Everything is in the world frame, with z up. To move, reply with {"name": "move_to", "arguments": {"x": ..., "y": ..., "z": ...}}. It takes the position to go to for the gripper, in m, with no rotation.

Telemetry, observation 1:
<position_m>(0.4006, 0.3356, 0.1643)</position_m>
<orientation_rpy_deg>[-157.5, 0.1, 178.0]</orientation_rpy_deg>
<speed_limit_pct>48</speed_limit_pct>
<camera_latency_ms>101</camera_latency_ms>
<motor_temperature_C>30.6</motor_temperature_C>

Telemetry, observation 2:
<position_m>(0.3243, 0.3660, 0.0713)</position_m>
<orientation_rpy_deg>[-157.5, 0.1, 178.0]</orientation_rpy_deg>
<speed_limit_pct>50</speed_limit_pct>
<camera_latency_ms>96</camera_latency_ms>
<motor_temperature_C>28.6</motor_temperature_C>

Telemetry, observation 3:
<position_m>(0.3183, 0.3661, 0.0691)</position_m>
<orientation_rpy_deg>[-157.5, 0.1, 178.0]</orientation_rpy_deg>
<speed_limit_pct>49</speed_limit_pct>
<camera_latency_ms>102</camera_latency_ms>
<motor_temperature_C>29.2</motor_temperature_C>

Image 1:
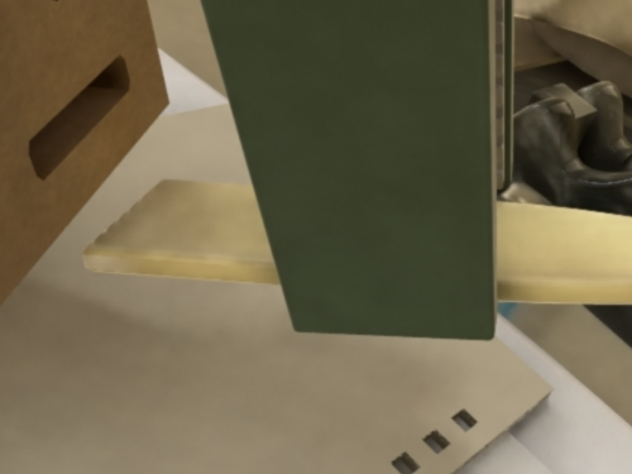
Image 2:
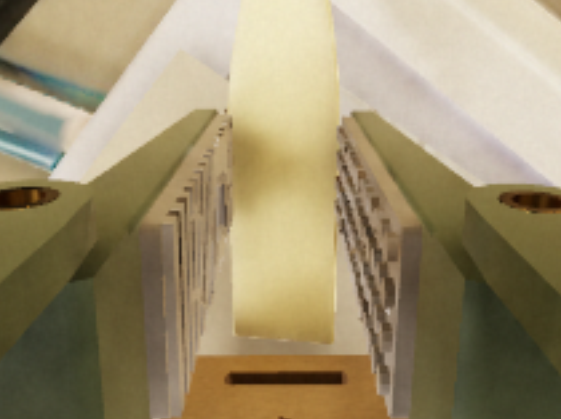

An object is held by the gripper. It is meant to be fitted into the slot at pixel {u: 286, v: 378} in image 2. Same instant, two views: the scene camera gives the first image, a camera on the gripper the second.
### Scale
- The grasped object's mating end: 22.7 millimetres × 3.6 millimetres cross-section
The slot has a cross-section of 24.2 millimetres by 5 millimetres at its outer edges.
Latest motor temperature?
29.2 C
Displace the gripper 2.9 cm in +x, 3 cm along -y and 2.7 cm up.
{"name": "move_to", "arguments": {"x": 0.3473, "y": 0.3361, "z": 0.0961}}
